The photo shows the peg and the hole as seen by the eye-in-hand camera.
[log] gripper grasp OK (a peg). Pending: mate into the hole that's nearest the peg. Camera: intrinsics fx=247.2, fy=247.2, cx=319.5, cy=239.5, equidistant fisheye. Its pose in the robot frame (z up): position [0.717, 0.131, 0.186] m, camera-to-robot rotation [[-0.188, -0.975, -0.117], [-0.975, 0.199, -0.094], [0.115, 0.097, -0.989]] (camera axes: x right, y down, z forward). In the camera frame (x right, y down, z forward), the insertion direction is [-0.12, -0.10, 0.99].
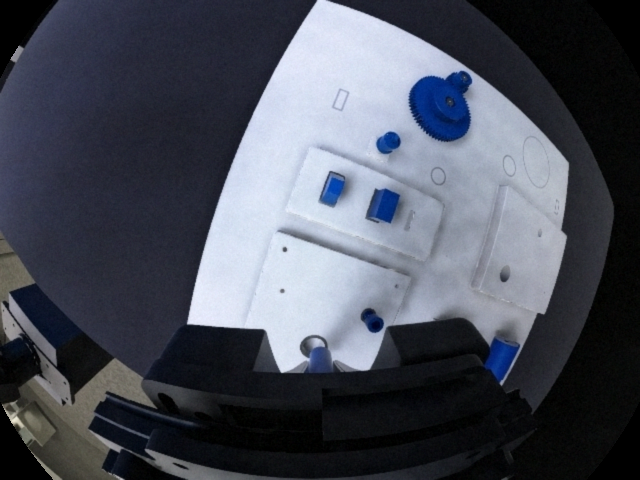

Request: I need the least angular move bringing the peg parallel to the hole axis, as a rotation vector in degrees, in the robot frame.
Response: [4, -11, 0]
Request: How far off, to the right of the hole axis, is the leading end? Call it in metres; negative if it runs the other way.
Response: +0.004
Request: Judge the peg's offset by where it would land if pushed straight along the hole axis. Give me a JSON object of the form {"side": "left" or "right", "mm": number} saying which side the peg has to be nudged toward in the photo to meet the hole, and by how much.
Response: {"side": "left", "mm": 4}
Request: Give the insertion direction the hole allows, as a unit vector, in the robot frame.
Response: [0.00, 0.00, -1.00]
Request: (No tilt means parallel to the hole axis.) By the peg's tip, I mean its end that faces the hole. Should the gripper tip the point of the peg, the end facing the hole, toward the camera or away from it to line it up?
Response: Toward the camera
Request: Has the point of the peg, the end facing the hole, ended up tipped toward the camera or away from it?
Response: Away from it
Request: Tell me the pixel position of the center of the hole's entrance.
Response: (313, 347)
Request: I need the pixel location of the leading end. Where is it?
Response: (320, 356)
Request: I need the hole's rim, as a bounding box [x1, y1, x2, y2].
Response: [303, 337, 324, 356]
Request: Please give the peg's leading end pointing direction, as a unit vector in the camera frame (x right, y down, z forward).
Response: [-0.02, 0.09, 1.00]
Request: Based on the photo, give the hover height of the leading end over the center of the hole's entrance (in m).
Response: 0.013 m
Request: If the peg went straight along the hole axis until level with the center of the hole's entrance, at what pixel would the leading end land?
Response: (318, 347)
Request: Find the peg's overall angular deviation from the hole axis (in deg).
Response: 12°
